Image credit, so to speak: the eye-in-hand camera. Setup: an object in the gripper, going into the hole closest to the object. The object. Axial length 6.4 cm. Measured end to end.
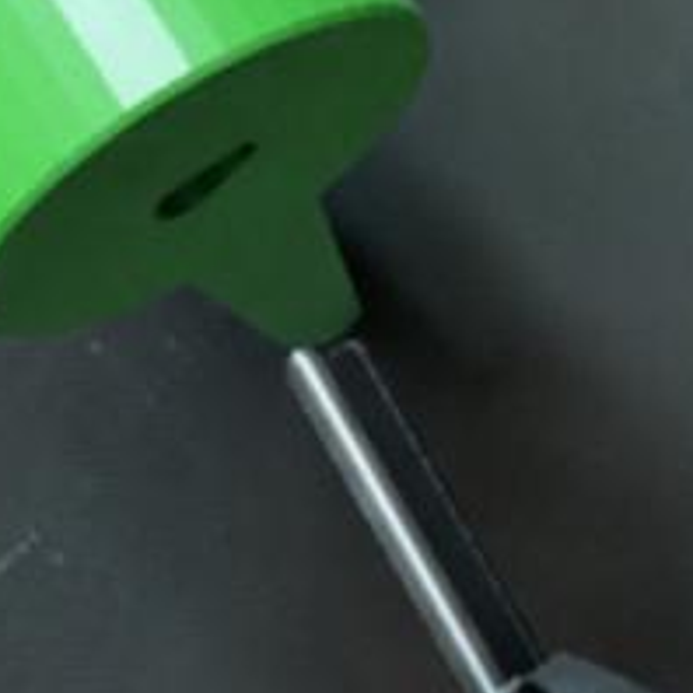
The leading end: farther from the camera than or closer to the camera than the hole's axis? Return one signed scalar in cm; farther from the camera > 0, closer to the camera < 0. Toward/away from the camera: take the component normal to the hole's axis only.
-0.9

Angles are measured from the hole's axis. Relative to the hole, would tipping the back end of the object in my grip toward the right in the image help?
Yes

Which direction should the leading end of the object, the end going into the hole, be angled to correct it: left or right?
left
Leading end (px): (315, 343)
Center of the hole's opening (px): (207, 183)
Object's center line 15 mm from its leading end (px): (437, 558)
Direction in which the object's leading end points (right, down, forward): [-0.48, -0.84, 0.24]
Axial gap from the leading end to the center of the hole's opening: 1.5 cm
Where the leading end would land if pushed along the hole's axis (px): (185, 142)
